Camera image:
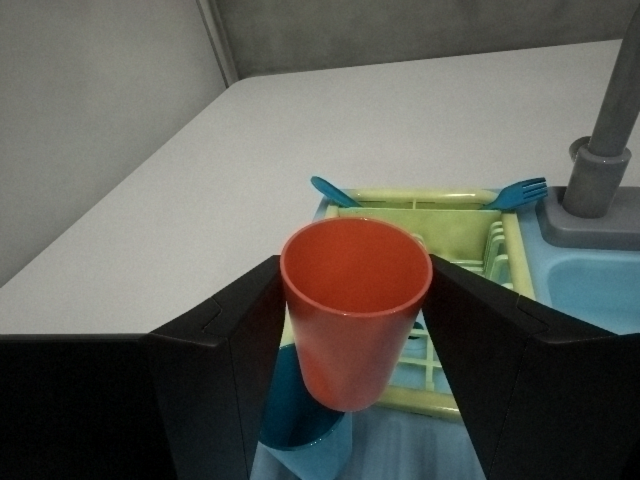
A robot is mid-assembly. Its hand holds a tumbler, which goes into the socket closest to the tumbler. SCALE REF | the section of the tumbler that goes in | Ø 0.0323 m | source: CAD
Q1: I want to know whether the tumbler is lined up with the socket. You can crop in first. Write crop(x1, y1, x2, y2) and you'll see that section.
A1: crop(150, 170, 460, 480)
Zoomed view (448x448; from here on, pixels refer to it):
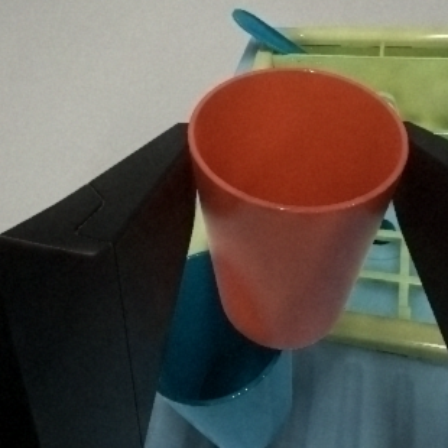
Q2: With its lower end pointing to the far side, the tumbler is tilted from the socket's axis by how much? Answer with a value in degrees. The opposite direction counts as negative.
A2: 0
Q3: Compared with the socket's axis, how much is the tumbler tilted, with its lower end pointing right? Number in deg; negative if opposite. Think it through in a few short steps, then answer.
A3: Lower end at [281, 290]
50 mm back along its center line: [295, 139]
If it were straight, that would be at [248, 152]
The difference has a component of 49.8 px right
At about 5.24 px/mm, that's 49.8 / 5.24 = 9.5 mm
Its top leans asin(9.5 / 50) = 11° that way, so its lower end points left
So: -11
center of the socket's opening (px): [209, 318]
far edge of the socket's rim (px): [192, 257]
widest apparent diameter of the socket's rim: 157 px
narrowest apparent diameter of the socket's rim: 137 px
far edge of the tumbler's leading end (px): [261, 241]
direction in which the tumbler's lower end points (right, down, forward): [-0.01, 0.79, 0.61]
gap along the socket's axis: 5.4 mm
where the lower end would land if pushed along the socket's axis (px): [284, 301]
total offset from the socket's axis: 19.6 mm
